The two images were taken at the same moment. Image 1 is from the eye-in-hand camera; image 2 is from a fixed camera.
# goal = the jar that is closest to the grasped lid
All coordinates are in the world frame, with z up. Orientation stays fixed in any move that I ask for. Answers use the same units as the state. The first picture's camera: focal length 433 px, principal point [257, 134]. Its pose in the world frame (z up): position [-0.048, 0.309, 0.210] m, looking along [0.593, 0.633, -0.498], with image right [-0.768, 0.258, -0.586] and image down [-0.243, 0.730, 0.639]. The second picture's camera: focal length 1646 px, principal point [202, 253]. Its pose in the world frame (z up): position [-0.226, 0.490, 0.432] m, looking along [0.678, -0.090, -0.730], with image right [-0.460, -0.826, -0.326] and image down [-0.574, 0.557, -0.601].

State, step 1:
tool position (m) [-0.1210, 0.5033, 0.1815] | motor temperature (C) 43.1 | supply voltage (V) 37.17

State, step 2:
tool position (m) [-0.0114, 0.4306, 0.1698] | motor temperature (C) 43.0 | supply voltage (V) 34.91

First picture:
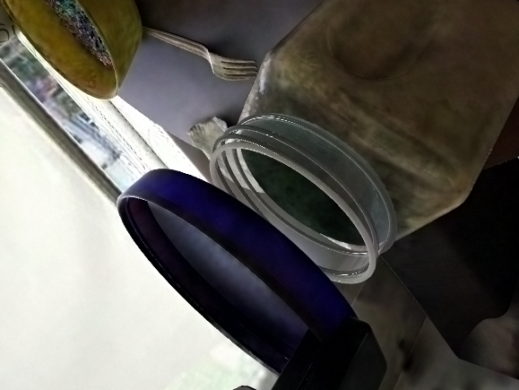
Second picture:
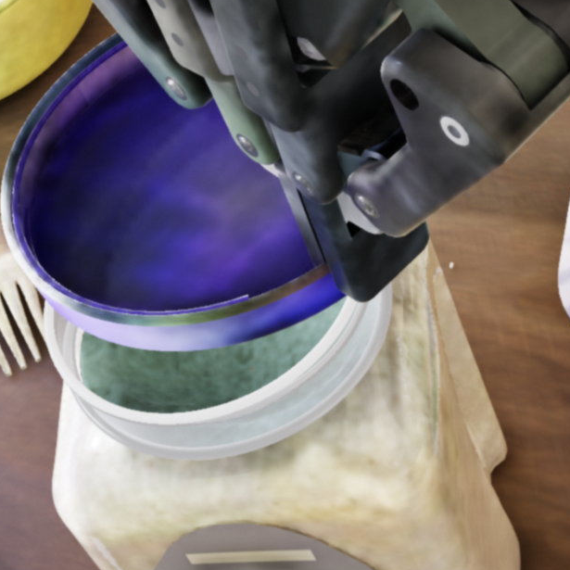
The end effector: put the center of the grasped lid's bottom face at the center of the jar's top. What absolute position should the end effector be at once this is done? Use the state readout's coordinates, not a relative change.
[-0.0012, 0.4463, 0.1366]
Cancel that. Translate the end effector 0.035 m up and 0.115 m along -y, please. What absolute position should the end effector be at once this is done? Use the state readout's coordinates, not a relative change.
[-0.0114, 0.3156, 0.2048]
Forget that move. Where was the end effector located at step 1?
[-0.1210, 0.5033, 0.1815]
